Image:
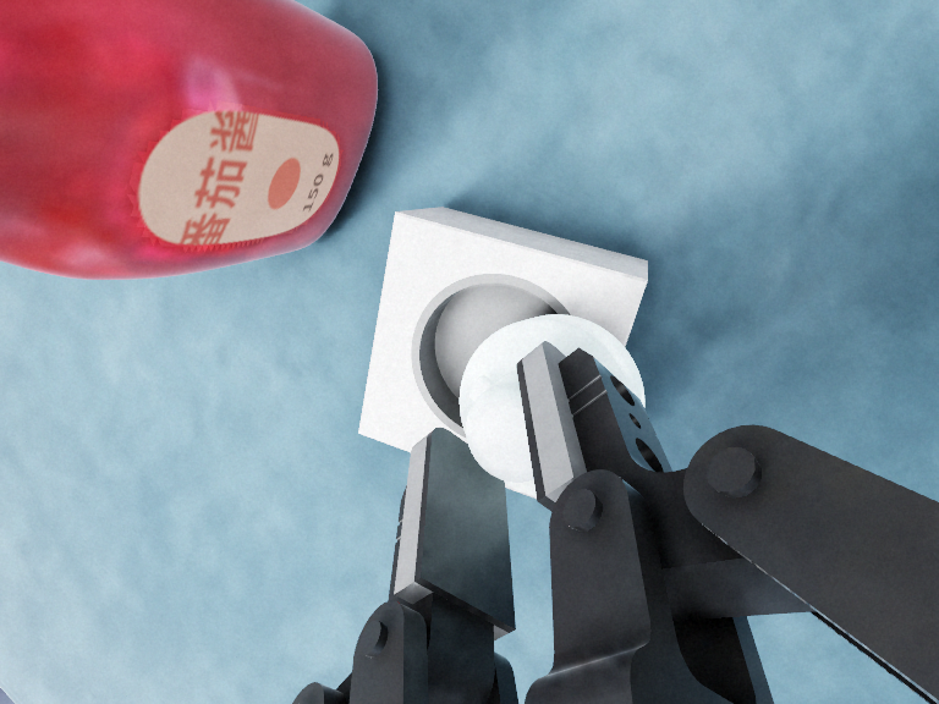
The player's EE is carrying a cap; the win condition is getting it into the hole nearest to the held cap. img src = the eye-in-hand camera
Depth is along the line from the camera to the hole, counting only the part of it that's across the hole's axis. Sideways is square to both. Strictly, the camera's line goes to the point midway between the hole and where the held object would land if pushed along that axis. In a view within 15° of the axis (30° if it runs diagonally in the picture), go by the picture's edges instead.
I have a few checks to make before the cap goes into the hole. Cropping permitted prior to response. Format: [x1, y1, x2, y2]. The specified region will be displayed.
[340, 174, 870, 704]
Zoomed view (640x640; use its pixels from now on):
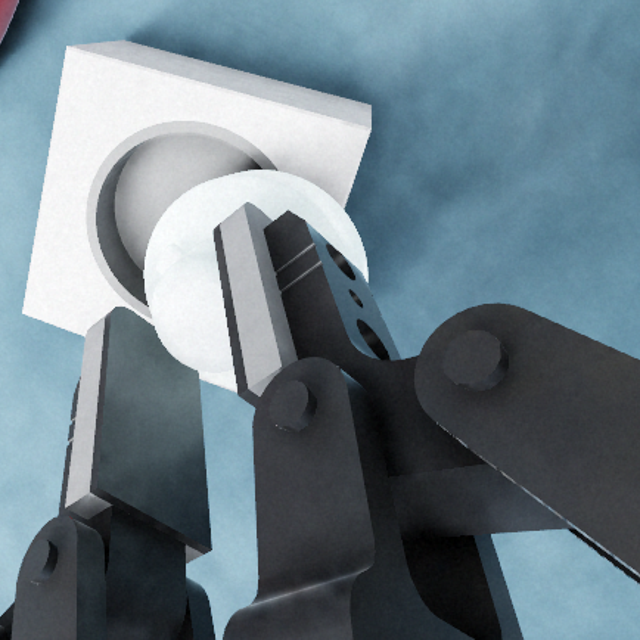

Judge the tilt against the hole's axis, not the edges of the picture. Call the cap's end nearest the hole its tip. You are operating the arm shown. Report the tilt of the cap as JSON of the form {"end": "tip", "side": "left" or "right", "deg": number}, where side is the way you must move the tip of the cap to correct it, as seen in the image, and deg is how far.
{"end": "tip", "side": "left", "deg": 10.4}

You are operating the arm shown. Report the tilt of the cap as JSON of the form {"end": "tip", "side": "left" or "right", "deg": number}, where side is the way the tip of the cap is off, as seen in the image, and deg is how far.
{"end": "tip", "side": "right", "deg": 10.4}

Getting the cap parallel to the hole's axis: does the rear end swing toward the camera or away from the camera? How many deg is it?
2.8° away

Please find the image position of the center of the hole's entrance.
(187, 230)

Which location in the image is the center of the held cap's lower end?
(263, 270)

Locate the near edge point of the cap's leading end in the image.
(319, 186)

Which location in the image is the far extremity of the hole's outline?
(144, 304)

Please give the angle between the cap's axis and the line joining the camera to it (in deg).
20.3

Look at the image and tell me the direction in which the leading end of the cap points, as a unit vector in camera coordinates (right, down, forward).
[0.42, -0.14, 0.90]

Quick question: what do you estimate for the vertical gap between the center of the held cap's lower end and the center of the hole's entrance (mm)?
5.9

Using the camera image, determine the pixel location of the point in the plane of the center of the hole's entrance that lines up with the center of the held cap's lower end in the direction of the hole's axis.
(267, 260)
